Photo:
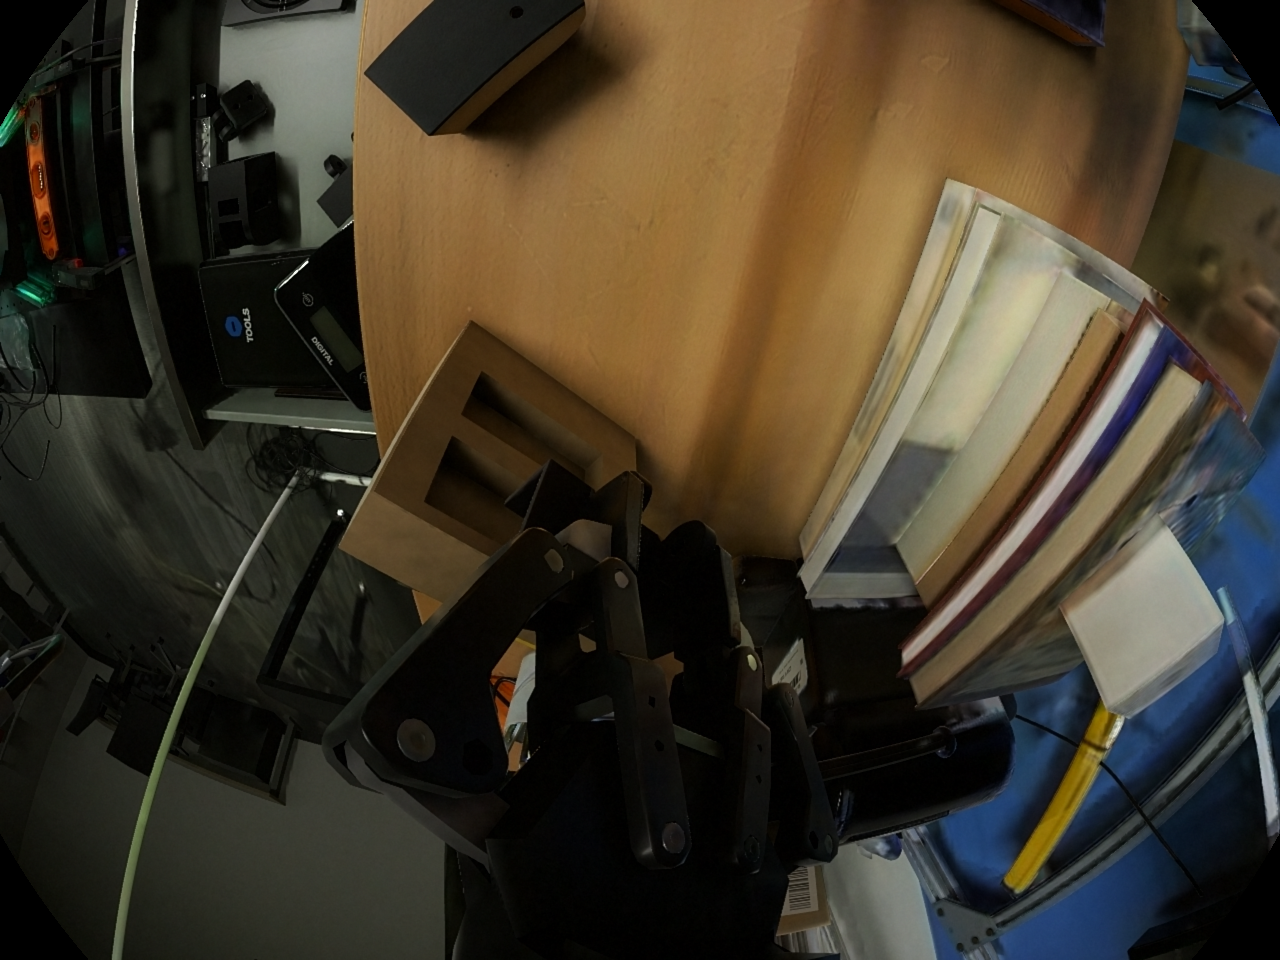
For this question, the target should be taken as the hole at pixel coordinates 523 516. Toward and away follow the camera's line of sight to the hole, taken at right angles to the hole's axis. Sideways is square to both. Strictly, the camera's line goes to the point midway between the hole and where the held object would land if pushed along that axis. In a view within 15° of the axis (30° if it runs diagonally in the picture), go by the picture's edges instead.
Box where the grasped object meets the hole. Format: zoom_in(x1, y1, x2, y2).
zoom_in(310, 320, 800, 810)
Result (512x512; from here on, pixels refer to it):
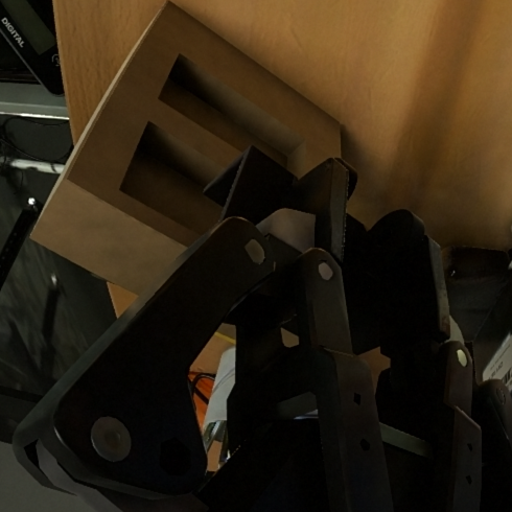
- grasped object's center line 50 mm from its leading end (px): (371, 220)
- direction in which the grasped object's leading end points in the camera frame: [-0.67, 0.49, 0.56]
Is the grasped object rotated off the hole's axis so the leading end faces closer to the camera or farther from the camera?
farther
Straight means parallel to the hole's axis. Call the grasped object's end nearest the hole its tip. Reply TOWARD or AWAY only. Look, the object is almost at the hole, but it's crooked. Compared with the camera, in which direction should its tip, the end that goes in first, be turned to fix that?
TOWARD
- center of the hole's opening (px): (222, 205)
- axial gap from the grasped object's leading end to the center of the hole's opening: 4 mm
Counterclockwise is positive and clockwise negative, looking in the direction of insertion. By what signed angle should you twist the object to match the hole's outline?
+4.9°
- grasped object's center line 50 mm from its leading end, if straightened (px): (372, 205)
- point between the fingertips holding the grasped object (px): (364, 216)
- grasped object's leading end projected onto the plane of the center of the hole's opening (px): (268, 283)
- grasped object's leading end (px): (275, 278)
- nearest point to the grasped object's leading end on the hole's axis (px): (229, 198)
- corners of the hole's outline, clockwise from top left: (148, 120), (303, 215), (300, 288), (118, 189)
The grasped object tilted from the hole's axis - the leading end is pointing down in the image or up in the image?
up
